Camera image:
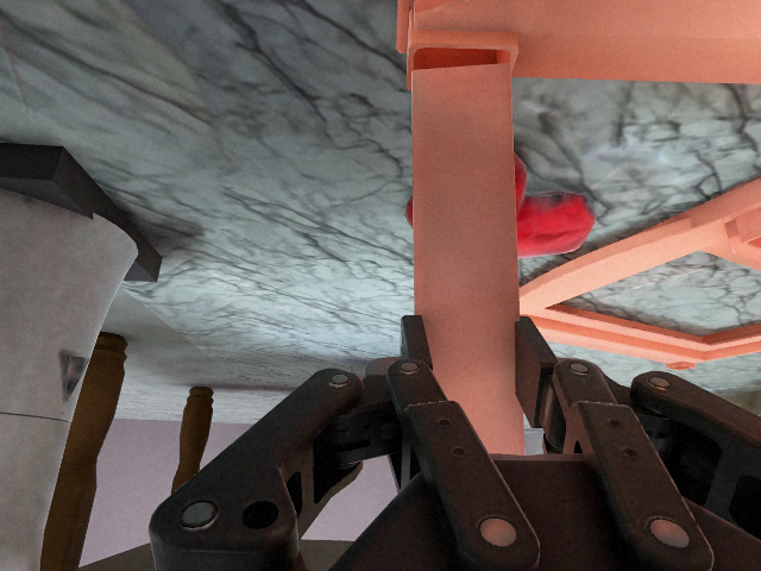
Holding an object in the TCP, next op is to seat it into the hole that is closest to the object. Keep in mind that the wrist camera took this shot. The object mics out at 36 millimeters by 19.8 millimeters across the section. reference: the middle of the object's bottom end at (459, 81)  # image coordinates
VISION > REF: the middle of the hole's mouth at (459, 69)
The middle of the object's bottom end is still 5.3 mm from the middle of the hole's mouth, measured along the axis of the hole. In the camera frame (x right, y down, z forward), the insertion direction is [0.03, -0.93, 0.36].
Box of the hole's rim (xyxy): [411, 47, 510, 90]
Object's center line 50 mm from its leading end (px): (462, 208)
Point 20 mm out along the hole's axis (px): (461, 111)
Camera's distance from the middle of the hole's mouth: 20.5 cm
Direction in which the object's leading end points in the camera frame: [0.00, -0.99, 0.12]
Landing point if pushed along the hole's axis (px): (459, 70)
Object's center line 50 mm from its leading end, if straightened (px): (463, 193)
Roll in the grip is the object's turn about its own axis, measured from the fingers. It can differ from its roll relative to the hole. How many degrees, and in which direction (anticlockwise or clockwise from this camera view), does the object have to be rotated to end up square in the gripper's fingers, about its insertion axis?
8°, clockwise
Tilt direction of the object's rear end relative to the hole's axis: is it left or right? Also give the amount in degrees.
Left, 1°
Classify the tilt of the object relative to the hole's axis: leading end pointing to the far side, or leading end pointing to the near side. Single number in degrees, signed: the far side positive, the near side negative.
-15
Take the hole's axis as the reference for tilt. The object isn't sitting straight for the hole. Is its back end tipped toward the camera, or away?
Away
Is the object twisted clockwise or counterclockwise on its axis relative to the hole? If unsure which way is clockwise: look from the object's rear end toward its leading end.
Counterclockwise
